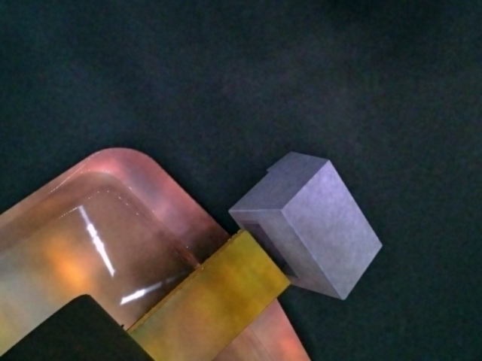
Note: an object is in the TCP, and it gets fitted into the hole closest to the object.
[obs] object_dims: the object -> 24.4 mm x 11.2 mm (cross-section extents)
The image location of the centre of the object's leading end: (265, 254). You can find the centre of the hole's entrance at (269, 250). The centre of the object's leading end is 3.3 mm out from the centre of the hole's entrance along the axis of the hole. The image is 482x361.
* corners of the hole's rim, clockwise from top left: (241, 223), (258, 224), (298, 277), (277, 272)
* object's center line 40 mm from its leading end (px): (178, 335)
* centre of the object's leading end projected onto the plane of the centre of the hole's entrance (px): (270, 248)
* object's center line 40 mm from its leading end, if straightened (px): (182, 345)
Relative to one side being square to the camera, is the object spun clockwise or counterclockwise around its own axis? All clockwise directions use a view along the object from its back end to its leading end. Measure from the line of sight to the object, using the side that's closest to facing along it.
clockwise
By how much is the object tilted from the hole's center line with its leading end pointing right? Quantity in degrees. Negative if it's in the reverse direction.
4.7
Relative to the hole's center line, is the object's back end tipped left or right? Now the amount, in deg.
left, 4.7°
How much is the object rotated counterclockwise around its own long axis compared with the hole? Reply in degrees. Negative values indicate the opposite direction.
13.3
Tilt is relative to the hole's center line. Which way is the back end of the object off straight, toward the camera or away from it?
Away from the camera, by 12.8°.
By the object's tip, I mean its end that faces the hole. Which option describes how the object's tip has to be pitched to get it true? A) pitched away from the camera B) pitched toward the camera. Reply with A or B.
A
